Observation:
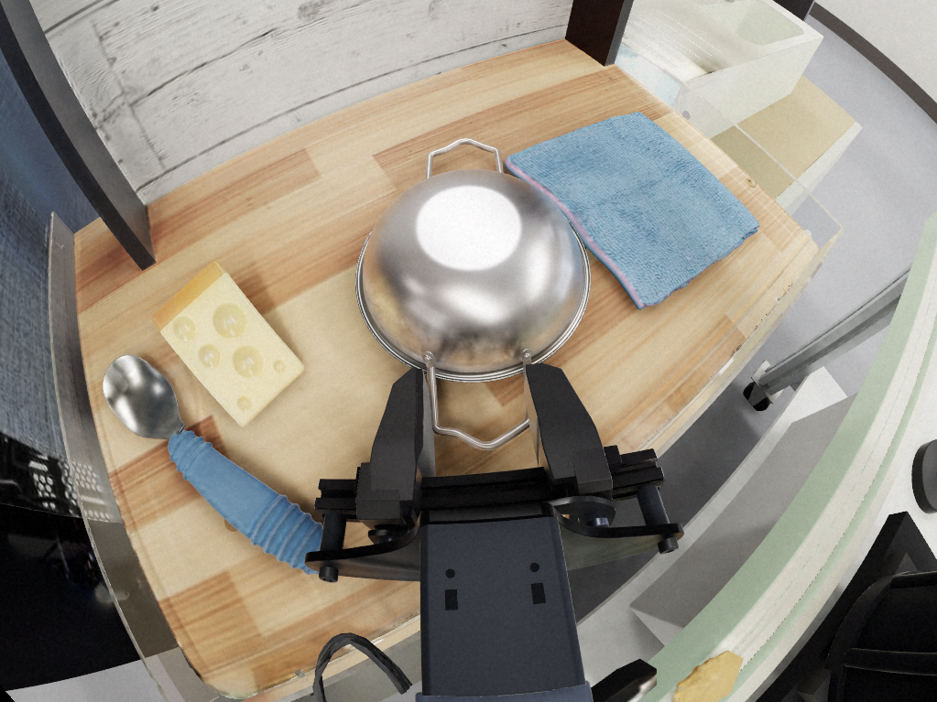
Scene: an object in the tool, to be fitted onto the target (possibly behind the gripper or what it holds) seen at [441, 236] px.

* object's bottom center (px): [477, 267]
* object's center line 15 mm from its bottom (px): [476, 246]
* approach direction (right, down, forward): [-0.09, 0.53, 0.84]
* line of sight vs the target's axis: 35°
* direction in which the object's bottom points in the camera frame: [0.00, 0.54, 0.84]
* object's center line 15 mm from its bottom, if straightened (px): [480, 247]
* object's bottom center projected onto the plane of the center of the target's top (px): [475, 285]
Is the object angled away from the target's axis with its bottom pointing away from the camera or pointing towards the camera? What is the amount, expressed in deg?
0°
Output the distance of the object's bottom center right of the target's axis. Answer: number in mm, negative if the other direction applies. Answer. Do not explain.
16.4
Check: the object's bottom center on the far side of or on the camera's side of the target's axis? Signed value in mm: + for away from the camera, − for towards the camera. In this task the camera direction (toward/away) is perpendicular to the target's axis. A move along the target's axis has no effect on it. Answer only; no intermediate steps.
-25.5
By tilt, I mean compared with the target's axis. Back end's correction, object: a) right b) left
a
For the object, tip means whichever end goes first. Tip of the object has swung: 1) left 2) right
2
